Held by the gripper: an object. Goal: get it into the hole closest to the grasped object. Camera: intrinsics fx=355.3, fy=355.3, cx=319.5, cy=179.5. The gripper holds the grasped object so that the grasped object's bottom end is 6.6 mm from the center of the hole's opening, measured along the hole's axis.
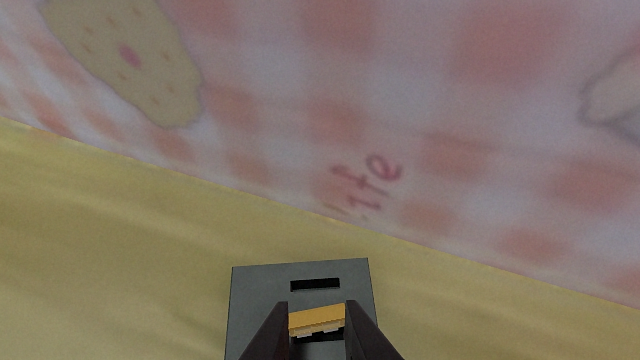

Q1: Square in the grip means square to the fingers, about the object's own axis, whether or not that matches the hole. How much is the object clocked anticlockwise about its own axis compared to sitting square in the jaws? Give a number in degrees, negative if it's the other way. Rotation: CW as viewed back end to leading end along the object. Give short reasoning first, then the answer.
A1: Across its leading end, its midline runs from (297, 337) to (337, 329)
Square in the fingers, that would run from (297, 333) to (338, 332)
So it's rolled about 9° anticlockwise
So: 9
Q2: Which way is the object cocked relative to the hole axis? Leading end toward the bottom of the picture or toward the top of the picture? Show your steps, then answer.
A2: Leading end at (317, 333)
10 mm back along its center line: (316, 324)
If it were straight, that would be at (316, 325)
The difference has a component of 1.9 px toward the top of the picture
At about 3.35 px/mm, that's 1.9 / 3.35 = 0.6 mm
Its back end leans asin(0.6 / 10) = 3° that way, so its leading end points toward the bottom of the picture
So: down
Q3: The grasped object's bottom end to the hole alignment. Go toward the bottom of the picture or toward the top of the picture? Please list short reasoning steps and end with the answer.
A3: Leading end at (317, 333), hole at (317, 335)
Gap along the axis ≈ 6.6 mm
Pushed straight in, it lands at (318, 337)
Its miss has a component of 2.2 px toward the bottom of the picture
Scale that way ≈ 3.04 px/mm
Offset = 2.2 / 3.04 = 0.7 mm
So: up
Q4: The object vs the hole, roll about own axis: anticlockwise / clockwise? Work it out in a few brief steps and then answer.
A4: Across its leading end, its midline runs from (297, 337) to (337, 329)
Matched to the hole, that would run from (297, 334) to (338, 331)
So it's rolled about 7° anticlockwise
So: anticlockwise
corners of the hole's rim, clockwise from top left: (290, 330), (344, 326), (345, 340), (291, 343)
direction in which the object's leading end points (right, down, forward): [0.03, 0.63, 0.78]
